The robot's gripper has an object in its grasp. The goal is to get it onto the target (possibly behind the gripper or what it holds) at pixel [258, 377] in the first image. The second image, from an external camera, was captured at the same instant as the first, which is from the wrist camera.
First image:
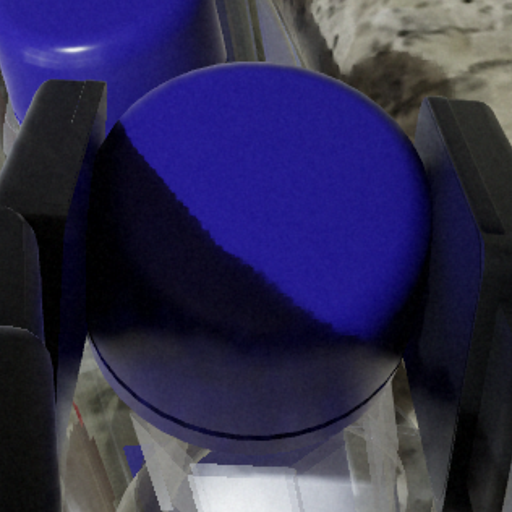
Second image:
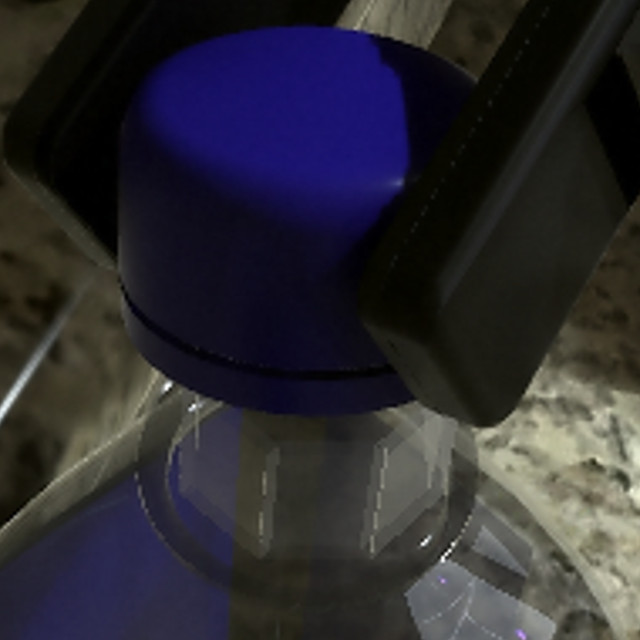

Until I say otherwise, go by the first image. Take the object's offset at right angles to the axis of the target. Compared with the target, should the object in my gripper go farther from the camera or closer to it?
It should go closer to the camera.
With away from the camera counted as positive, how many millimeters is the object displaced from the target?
2.8 mm
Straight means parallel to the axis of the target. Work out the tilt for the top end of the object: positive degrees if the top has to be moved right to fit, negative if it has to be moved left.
-10°
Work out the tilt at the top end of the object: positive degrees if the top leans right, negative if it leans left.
+10°
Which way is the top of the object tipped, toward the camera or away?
toward
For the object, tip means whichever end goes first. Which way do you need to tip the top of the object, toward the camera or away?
away
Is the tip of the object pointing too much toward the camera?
No
